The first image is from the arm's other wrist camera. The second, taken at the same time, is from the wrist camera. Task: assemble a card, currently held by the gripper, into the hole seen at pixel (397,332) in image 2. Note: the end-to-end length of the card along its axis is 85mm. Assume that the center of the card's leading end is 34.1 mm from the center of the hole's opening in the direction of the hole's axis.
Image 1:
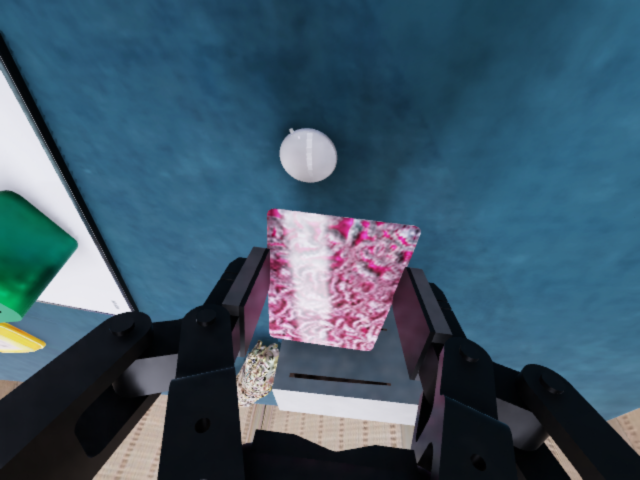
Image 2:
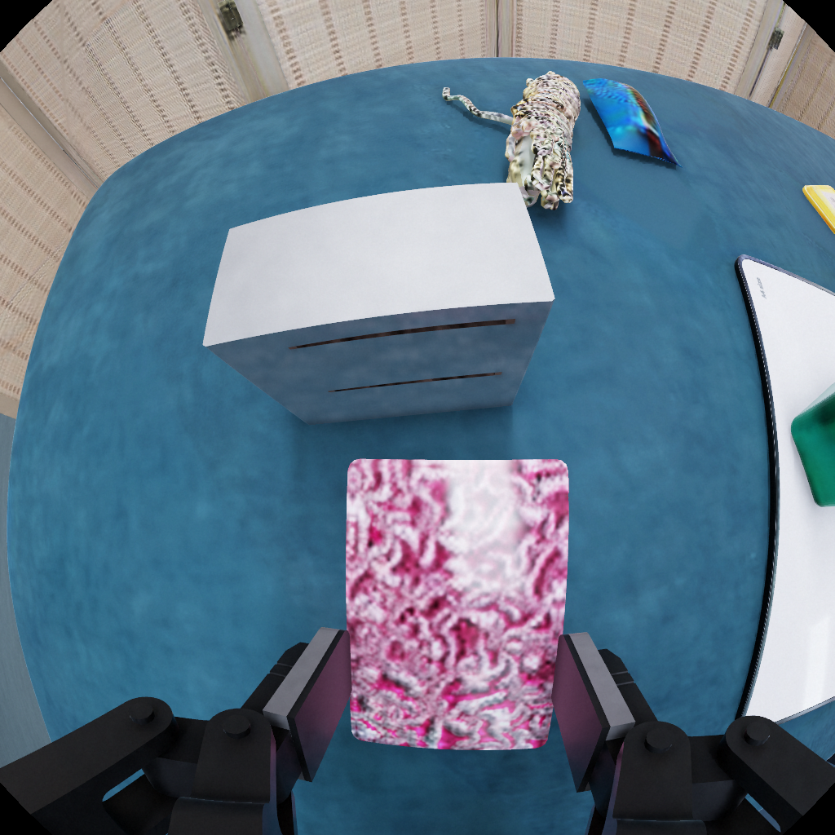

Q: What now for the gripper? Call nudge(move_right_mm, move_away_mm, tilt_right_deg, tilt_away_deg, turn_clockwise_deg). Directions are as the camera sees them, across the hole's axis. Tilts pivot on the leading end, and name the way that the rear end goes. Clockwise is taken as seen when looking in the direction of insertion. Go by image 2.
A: nudge(-12.8, -5.4, 5, -7, 0)
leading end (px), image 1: [320, 344]
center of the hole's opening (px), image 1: [339, 379]
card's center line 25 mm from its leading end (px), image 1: [325, 317]
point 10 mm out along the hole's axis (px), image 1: [340, 374]
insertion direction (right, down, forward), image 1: [0.00, 0.70, 0.71]
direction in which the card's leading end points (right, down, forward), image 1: [-0.10, 0.77, 0.63]
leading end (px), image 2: [458, 459]
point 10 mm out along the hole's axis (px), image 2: [399, 366]
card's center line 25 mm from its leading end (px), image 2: [456, 559]
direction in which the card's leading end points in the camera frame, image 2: [0.02, -0.98, 0.17]
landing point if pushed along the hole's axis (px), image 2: [445, 338]
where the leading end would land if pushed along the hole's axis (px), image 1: [320, 367]
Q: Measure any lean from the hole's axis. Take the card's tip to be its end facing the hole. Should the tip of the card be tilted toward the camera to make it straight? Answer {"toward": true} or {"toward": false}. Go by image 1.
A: {"toward": false}
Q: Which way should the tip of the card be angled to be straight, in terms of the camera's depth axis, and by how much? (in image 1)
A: Away from the camera, 6°
